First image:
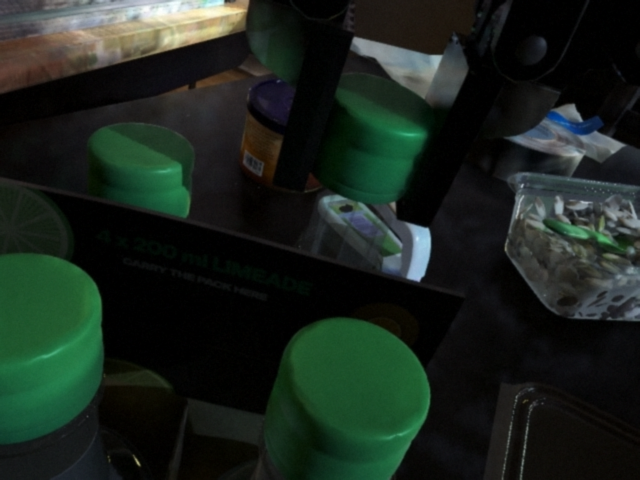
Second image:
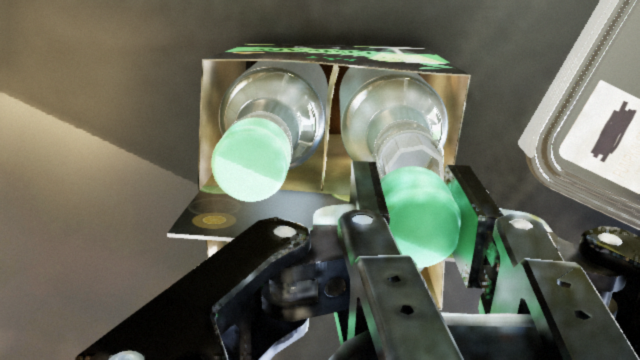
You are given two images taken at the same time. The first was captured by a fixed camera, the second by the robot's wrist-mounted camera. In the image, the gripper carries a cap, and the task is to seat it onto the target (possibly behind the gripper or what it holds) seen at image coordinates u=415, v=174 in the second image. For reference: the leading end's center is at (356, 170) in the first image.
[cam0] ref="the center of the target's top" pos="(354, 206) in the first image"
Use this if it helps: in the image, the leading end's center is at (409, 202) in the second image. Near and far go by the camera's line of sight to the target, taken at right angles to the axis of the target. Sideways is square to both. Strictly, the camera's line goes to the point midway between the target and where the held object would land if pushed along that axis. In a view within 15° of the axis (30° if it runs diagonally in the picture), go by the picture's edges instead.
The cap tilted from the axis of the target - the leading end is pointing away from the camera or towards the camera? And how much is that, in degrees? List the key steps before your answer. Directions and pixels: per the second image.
Leading end at (409, 202)
10 mm back along its center line: (414, 218)
If it were straight, that would be at (413, 215)
The difference has a component of 3.4 px away from the camera
At about 3.1 px/mm, that's 3.4 / 3.1 = 1.1 mm
Its rear end leans asin(1.1 / 10) = 6° that way, so its leading end points towards the camera
Answer: 6° towards
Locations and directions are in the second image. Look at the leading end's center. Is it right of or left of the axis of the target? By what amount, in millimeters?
5.2 mm left
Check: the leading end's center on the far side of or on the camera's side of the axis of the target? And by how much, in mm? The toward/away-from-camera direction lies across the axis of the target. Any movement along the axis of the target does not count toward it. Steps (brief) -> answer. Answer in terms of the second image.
The second image: leading end at (409, 202), target at (415, 174)
The first image: leading end at (356, 170), target at (354, 206)
Let g be the gap along the axis, d the offset away from the second image's camera, and s the offset to the right in the second image
s ≈ -5.2 mm
In the second image it looks 7.5 mm out along the axis: 0.34 g + 0.94 d + 0.04 s = 7.5
In the first image it looks 8.1 mm out along the axis: 0.87 g - 0.41 d + 0.28 s = 8.1
Solving: g = 12.7 mm, d = 3.6 mm
Answer: 3.6 mm to the far side
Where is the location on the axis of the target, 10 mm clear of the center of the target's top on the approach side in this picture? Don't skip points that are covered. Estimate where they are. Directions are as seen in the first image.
(365, 173)
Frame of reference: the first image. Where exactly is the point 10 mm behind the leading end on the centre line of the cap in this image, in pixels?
(370, 134)
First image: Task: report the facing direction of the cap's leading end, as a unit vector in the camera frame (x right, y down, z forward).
[-0.27, 0.72, 0.64]
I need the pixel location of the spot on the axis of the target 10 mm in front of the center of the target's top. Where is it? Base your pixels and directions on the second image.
(419, 184)
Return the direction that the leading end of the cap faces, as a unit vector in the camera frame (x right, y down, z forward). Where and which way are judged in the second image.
[-0.02, -0.42, 0.91]
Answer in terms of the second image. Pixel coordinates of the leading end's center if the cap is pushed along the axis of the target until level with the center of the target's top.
(404, 188)
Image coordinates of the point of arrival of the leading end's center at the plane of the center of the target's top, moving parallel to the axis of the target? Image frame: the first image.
(342, 214)
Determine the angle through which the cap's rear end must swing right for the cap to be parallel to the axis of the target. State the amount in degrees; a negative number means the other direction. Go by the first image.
-4
